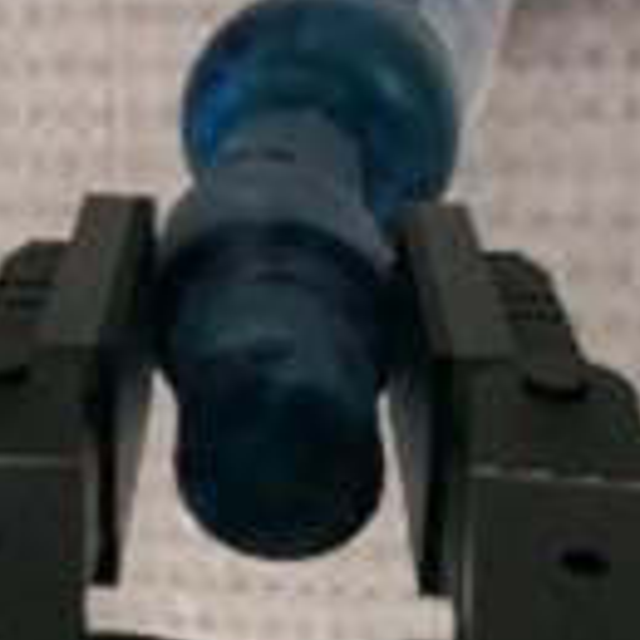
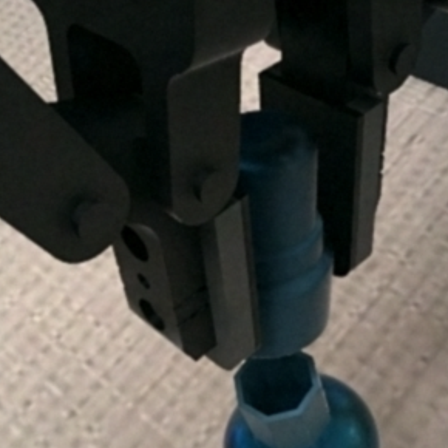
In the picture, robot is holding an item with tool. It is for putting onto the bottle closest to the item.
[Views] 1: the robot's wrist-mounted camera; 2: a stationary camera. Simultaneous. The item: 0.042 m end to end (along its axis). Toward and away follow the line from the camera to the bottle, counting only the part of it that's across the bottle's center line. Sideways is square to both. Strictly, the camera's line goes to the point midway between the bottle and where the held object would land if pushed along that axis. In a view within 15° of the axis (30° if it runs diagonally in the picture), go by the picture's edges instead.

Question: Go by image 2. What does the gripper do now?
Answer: Tilt the item's tail end 10 deg left and 7 deg towards the camera, pivoting on its leading end. Move the item 3.1 mm left and 5.1 mm towards the camera. Then push it straight on.
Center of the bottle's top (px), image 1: [261, 223]
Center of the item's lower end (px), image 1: [271, 264]
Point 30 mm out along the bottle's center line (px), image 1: [192, 332]
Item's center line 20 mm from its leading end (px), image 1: [269, 349]
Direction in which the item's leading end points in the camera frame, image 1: [0.04, -0.32, 0.95]
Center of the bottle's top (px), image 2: [276, 381]
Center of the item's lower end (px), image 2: [266, 313]
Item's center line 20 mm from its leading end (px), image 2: [261, 239]
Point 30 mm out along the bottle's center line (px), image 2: [246, 305]
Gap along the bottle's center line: 17.7 mm
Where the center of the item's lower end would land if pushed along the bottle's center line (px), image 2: [282, 356]
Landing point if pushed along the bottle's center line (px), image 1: [305, 205]
